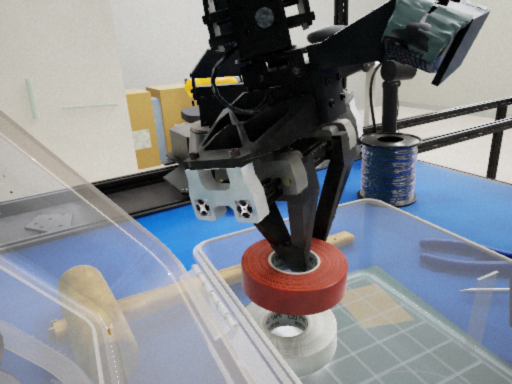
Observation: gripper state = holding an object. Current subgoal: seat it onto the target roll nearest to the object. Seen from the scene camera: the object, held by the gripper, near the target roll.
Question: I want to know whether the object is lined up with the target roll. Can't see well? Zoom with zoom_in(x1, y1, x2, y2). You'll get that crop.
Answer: zoom_in(160, 154, 390, 384)
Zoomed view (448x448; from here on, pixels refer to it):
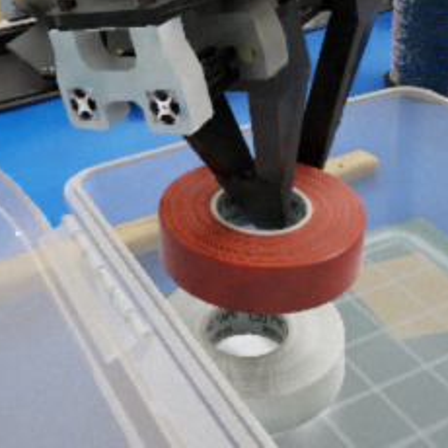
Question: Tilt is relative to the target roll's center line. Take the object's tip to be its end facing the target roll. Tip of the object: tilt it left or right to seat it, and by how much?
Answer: Right by 3°
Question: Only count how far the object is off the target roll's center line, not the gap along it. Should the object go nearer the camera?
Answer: No
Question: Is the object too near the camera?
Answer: Yes
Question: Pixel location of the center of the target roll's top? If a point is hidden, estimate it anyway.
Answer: (246, 326)
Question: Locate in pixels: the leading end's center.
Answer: (259, 249)
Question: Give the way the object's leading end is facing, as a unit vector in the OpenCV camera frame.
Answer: [0.01, 0.93, 0.37]
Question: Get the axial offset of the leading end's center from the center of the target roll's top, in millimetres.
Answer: 35.5 mm
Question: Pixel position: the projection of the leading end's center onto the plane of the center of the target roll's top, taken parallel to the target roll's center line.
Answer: (262, 329)
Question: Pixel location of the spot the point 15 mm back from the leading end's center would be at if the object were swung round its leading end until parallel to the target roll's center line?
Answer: (259, 212)
